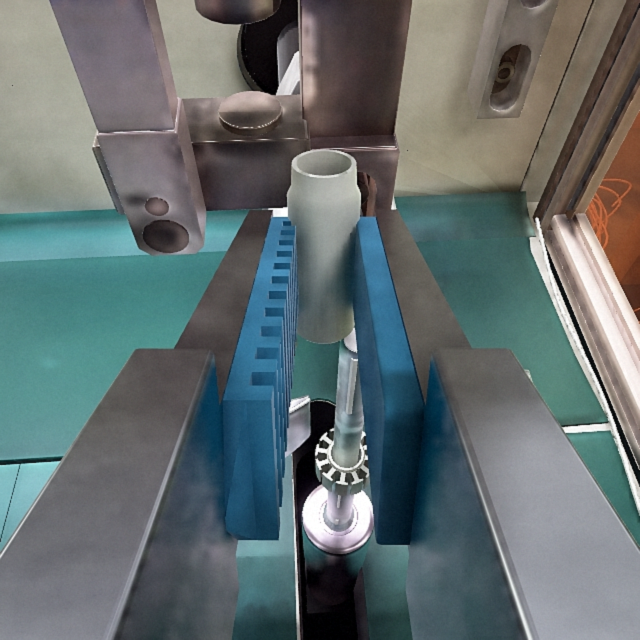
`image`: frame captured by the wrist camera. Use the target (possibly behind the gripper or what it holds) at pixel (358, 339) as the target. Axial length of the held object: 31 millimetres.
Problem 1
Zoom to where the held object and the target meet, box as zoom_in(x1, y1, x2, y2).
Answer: zoom_in(180, 180, 490, 490)
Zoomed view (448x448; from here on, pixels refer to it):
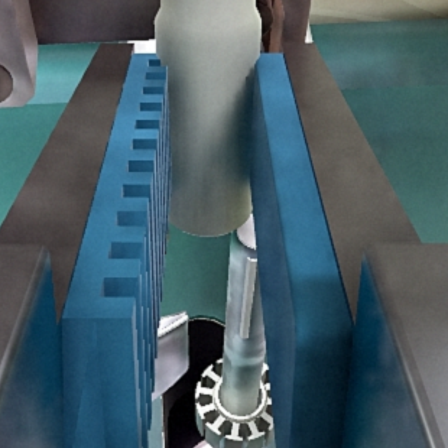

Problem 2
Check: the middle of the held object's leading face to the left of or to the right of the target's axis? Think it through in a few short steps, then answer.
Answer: Lower end at [207, 208], target at [258, 230]
Gap along the axis ≈ 11.5 mm
Pushed straight on, it lands at [206, 257]
Its miss has a component of 49.7 px left
Scale that way ≈ 7.34 px/mm
Offset = 49.7 / 7.34 = 6.8 mm
Final answer: left

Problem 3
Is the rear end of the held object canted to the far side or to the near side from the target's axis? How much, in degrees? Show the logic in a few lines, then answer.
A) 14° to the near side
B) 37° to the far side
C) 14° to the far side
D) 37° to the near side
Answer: If it were straight, the held object would be seen about 35° from end-on
It's seen about 49° from end-on
Its rear end leans 49 - 35 = 14° to the far side, so its lower end points to the near side
Final answer: C

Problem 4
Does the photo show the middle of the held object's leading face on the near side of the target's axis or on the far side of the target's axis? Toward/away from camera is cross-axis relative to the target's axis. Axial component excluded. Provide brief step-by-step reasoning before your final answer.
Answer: Lower end at [207, 208], target at [258, 230]
Gap along the axis ≈ 11.5 mm
Pushed straight on, it lands at [206, 257]
Its miss has a component of 31.1 px to the near side
Scale that way ≈ 6.18 px/mm
Offset = 31.1 / 6.18 = 5.0 mm
Final answer: near side
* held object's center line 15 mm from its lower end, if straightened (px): [209, 128]
